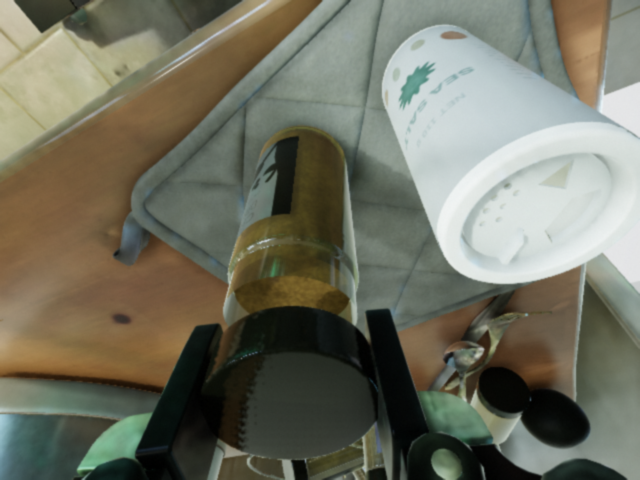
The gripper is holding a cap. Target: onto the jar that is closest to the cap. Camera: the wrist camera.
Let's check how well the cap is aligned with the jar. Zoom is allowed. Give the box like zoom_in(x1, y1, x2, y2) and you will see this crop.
zoom_in(140, 150, 440, 450)
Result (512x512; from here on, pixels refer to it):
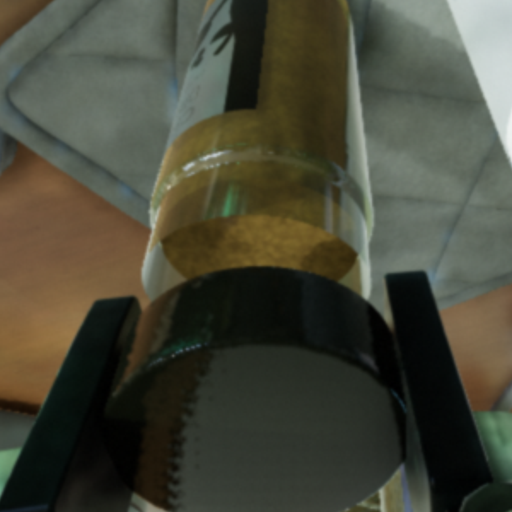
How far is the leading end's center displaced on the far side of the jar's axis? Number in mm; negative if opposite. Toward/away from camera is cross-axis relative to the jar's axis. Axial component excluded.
3.1
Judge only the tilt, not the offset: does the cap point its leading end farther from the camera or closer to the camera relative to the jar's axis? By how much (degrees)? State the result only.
Farther, 13.6°
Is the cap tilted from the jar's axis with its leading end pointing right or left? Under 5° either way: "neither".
neither
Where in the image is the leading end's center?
[261, 368]
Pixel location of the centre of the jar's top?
[260, 247]
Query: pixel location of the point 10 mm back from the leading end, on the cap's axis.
[259, 425]
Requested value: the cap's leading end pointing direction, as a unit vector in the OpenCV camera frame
[-0.04, -0.50, 0.87]
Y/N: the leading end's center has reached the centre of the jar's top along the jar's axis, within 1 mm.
No
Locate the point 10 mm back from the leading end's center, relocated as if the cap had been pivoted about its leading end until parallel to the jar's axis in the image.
[257, 433]
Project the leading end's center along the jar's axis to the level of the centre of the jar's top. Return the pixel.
[268, 258]
